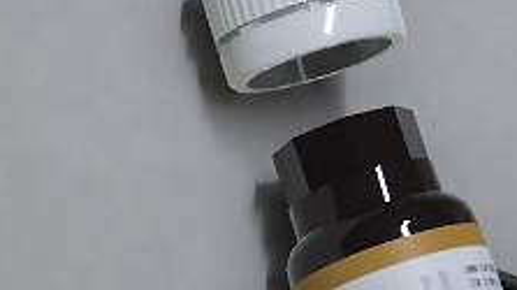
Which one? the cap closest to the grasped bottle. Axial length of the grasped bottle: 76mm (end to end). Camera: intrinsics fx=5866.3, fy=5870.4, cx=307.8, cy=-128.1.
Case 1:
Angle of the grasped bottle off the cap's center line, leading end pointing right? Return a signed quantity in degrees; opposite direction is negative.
-2
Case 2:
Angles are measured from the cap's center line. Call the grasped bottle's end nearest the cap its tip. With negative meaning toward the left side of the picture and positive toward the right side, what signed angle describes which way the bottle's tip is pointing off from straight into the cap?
-2°
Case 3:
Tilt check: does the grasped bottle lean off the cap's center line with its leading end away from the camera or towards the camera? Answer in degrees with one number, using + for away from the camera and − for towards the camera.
+1
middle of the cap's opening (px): (319, 63)
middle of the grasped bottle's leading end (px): (341, 132)
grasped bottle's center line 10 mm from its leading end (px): (368, 209)
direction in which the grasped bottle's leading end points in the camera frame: [-0.32, -0.92, 0.23]
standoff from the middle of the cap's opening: 8.9 mm
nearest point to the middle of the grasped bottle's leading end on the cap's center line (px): (340, 132)
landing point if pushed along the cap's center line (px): (320, 62)
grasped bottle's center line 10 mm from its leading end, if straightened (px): (365, 210)
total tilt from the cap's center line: 2°
